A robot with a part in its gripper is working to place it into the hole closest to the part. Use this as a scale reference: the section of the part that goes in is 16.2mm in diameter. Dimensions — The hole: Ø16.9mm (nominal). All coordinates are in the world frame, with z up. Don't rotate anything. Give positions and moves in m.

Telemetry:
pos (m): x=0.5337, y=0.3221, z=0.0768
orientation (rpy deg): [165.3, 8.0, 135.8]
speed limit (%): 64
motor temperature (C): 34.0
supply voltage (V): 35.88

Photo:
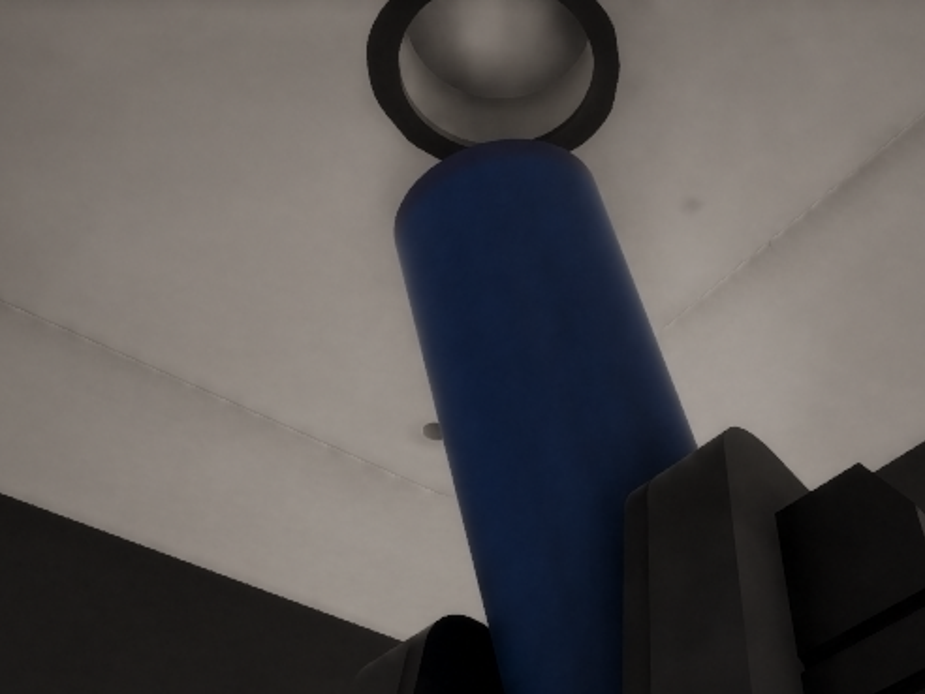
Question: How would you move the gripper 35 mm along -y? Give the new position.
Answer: x=0.5337, y=0.2871, z=0.0768

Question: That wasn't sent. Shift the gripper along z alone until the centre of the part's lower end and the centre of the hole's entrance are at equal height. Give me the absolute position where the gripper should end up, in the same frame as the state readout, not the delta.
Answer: x=0.5337, y=0.3221, z=0.0572

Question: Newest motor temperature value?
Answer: 34.0 C
